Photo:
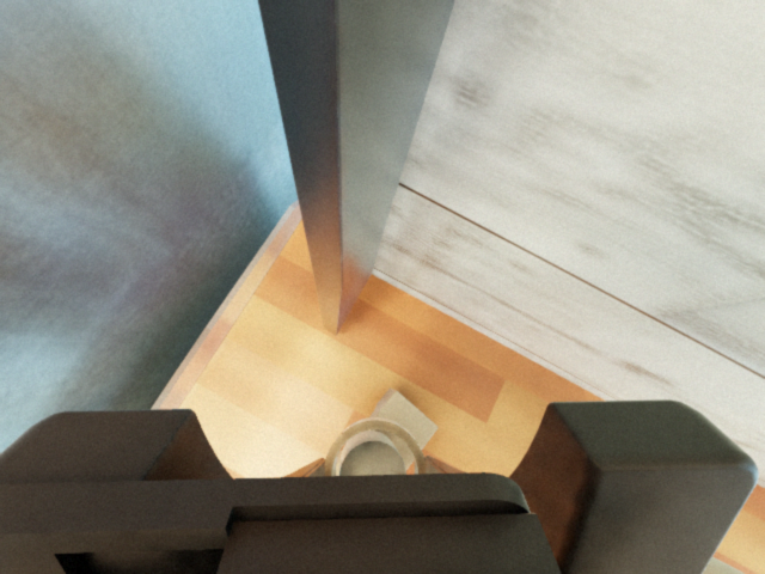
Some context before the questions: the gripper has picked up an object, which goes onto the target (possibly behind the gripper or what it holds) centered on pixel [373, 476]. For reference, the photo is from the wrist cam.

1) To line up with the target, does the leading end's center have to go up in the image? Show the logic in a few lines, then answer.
Leading end at [375, 467], target at [373, 476]
Gap along the axis ≈ 3.4 mm
Pushed straight on, it lands at [374, 465]
Its miss has a component of 11.3 px up in the image
Scale that way ≈ 2.53 px/mm
Offset = 11.3 / 2.53 = 4.5 mm
Final answer: no
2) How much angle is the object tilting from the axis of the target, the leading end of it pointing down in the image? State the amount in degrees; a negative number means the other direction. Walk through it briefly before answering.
Leading end at [375, 467]
10 mm back along its center line: [375, 472]
If it were straight, that would be at [377, 474]
The difference has a component of 1.3 px up in the image
At about 2.75 px/mm, that's 1.3 / 2.75 = 0.5 mm
Its back end leans asin(0.5 / 10) = 3° that way, so its leading end points down in the image
Final answer: 3
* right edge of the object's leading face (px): [422, 467]
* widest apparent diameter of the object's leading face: 105 px
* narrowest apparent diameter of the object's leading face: 95 px
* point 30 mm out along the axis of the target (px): [379, 501]
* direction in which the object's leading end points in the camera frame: [-0.02, 0.26, 0.96]
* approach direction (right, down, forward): [-0.09, 0.21, 0.97]
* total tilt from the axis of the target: 5 deg
